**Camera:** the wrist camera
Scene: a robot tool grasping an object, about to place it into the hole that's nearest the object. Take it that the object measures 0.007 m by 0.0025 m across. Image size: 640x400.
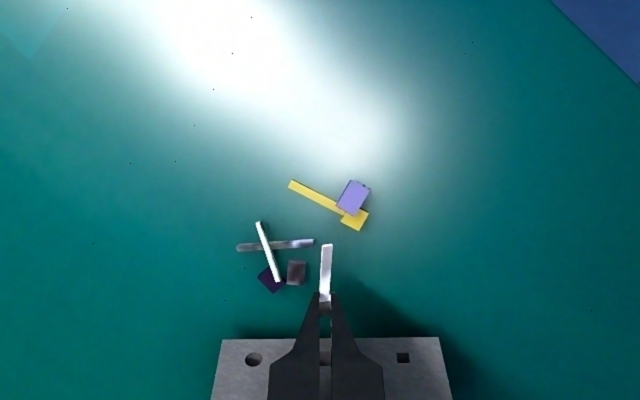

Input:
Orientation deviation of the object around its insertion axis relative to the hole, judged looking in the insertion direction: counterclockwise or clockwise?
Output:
counterclockwise
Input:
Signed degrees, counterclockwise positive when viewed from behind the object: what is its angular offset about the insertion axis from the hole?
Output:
+16
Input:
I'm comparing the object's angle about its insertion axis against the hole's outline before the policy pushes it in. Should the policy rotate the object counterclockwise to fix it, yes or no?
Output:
No.
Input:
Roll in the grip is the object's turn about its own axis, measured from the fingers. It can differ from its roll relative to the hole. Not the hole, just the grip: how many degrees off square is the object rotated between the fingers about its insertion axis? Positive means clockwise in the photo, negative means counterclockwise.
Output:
-16°
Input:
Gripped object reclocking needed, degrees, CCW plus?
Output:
-16°
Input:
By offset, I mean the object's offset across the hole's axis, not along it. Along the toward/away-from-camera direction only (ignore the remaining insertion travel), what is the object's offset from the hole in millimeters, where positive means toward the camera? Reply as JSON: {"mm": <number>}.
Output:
{"mm": -8}
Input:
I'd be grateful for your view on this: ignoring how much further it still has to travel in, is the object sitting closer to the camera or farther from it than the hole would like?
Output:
farther
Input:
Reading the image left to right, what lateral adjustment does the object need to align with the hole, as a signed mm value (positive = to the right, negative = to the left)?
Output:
+1 mm
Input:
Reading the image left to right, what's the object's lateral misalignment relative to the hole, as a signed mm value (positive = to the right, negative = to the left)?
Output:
-1 mm
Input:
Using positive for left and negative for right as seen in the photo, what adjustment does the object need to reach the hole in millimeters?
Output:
-1 mm
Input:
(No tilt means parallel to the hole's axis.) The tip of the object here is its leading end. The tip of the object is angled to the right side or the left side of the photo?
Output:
It is angled to the left side.
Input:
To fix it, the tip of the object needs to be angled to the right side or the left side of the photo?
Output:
It needs to be angled to the right side.
